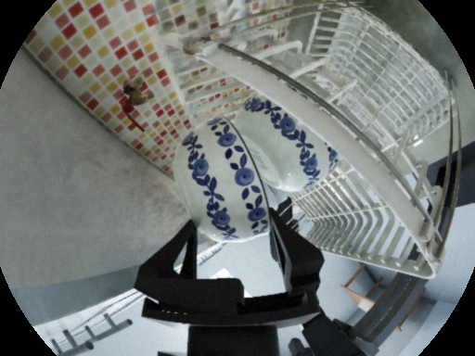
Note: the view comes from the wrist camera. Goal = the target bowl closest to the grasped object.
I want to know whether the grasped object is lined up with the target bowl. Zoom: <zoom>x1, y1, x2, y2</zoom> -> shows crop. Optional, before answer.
<zoom>140, 90, 350, 300</zoom>
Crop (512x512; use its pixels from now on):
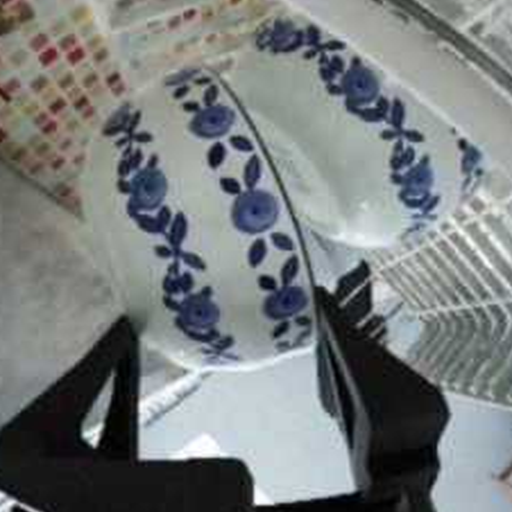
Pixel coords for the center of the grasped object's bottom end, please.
(243,209)
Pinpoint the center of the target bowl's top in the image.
(284,175)
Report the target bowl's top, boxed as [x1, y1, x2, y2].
[229, 102, 346, 242]
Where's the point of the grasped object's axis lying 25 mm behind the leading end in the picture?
(197,228)
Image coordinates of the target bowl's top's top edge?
(228,108)
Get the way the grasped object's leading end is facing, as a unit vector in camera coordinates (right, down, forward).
[0.91, -0.37, 0.18]
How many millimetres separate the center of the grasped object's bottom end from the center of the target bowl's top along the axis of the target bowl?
28.1 mm
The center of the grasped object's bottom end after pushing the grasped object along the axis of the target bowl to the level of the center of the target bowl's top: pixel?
(285,175)
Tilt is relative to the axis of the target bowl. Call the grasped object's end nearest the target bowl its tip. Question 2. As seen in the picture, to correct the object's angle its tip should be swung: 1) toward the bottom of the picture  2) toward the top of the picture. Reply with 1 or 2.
2
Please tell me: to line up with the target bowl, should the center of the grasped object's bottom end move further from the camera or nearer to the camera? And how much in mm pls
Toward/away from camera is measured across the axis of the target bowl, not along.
Unclear from this view: somewhere between 9.0 mm nearer and 9.0 mm further. A closer look or another angle would help.
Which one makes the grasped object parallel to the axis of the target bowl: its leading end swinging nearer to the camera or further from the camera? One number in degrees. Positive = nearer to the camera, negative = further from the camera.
3
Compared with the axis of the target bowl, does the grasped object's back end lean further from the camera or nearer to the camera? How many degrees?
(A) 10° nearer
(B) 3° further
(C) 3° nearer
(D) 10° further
C
